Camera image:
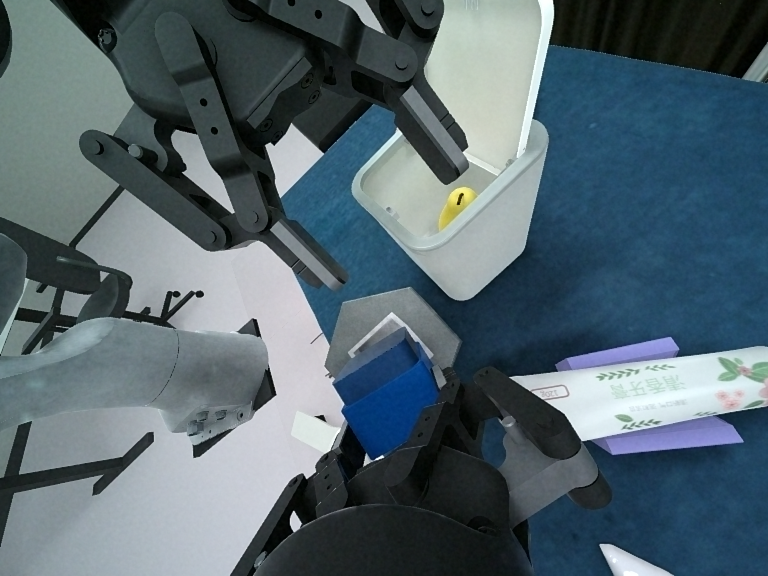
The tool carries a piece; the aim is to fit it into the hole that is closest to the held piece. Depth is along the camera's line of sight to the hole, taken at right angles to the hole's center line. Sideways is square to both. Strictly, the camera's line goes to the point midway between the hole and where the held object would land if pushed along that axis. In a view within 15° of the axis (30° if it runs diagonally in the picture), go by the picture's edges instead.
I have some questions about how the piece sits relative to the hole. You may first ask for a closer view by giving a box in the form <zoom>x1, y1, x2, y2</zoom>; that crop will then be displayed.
<zoom>300, 270, 480, 450</zoom>
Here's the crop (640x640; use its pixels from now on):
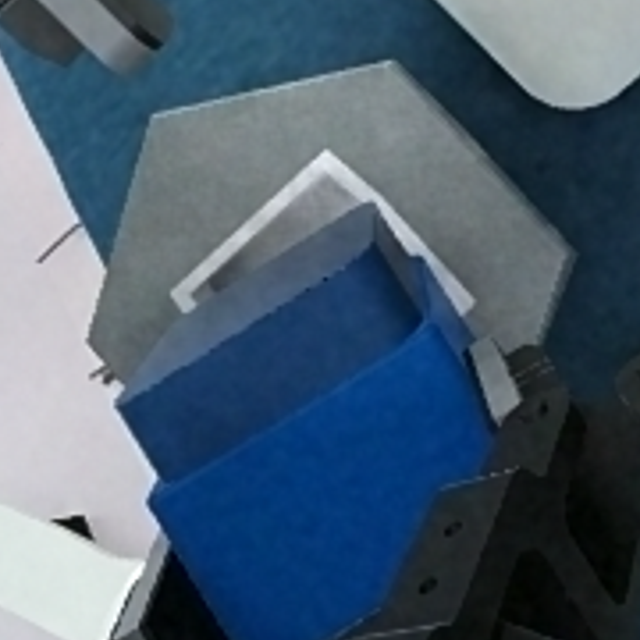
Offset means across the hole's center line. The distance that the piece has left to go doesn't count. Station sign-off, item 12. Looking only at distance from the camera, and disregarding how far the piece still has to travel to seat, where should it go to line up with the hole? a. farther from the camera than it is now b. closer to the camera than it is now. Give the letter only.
a
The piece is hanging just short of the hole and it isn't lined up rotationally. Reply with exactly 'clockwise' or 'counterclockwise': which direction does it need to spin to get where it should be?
counterclockwise
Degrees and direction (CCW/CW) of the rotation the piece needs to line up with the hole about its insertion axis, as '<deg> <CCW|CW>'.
10 CCW
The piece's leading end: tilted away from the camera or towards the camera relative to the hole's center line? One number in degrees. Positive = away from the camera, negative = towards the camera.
+3
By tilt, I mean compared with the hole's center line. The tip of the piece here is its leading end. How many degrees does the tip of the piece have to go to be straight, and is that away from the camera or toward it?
3°, toward the camera
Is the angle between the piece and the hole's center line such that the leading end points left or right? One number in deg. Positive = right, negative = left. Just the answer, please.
-4
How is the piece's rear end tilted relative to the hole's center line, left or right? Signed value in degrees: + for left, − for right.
-4
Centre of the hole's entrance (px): [315, 300]
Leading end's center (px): [332, 352]
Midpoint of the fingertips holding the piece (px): [352, 474]
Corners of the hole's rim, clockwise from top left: [184, 298], [330, 165], [454, 302], [301, 433]
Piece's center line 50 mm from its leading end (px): [321, 437]
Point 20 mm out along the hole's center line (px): [306, 319]
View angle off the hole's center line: 18°
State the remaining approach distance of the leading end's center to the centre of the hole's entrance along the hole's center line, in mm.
Hard to tell at this size: probably 40 to 71 mm. A closer look would help.
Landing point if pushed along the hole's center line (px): [358, 283]
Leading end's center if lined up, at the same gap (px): [278, 372]
